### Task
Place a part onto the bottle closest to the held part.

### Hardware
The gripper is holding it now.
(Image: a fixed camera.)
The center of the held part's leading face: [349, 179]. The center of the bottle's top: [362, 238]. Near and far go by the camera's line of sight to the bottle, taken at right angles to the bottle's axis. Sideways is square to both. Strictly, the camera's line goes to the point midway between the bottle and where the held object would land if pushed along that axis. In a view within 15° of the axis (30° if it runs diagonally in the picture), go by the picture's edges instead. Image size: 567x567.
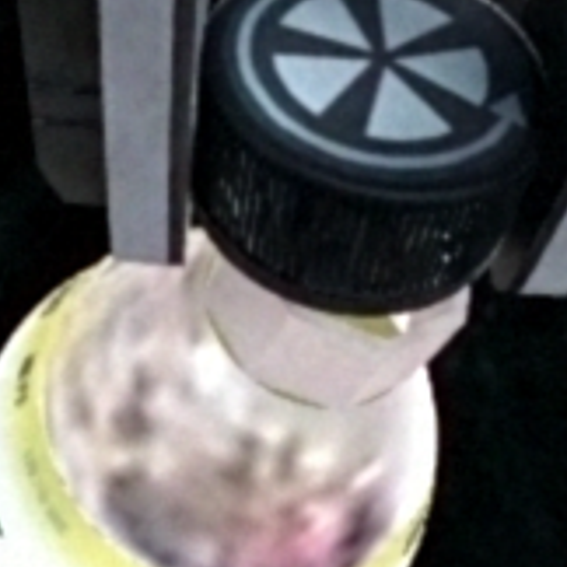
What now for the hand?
Swing the part's rear end 11 degrees right and 6 degrees away from the camera, pivoting on its leading end. Shift the part 4 mm right and 2 mm towards the camera. Then push it straight on.

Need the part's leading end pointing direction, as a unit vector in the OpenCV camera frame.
[-0.13, 0.67, 0.73]

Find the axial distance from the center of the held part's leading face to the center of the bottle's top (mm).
4 mm

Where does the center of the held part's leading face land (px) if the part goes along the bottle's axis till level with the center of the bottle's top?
[334, 203]
